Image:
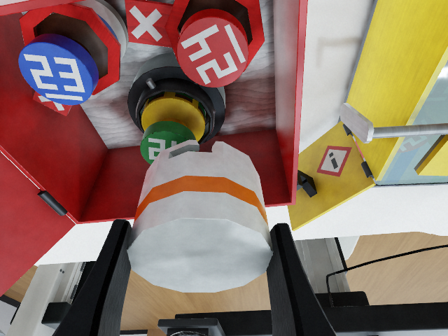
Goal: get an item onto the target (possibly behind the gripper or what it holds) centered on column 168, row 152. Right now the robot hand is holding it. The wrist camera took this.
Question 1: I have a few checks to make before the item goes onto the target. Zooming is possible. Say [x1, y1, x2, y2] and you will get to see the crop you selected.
[100, 100, 320, 320]
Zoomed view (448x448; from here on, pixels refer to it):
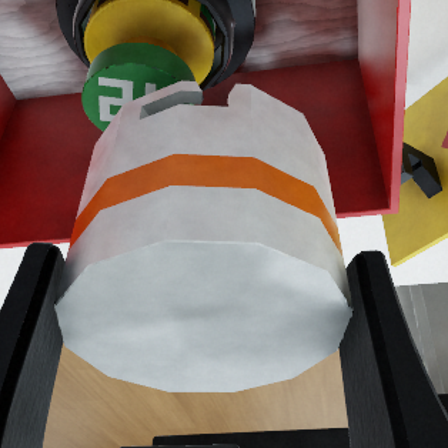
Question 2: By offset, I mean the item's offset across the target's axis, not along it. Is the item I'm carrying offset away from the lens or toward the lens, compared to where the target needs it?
It's offset away from the lens.
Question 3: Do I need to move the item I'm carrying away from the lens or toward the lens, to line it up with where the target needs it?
I need to move it toward the lens.
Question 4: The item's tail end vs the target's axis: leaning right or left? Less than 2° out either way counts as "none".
none
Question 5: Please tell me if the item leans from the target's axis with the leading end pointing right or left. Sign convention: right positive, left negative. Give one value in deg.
-1
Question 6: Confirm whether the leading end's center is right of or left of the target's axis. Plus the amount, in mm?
22.6 mm right
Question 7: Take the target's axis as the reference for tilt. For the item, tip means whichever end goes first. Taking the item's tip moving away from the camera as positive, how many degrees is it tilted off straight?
5°
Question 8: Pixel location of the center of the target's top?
(138, 107)
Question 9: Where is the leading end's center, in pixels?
(210, 170)
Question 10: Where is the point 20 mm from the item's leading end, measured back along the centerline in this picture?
(208, 227)
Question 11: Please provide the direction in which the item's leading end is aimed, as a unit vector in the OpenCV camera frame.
[-0.03, -0.67, 0.74]
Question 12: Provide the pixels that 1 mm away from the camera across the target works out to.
2.4
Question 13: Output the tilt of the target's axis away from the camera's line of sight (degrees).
45
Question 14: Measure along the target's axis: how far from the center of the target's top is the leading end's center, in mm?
19.2 mm
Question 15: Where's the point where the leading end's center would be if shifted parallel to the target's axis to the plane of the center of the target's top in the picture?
(213, 122)
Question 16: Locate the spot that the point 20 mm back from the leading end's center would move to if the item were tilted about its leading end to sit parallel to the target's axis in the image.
(206, 231)
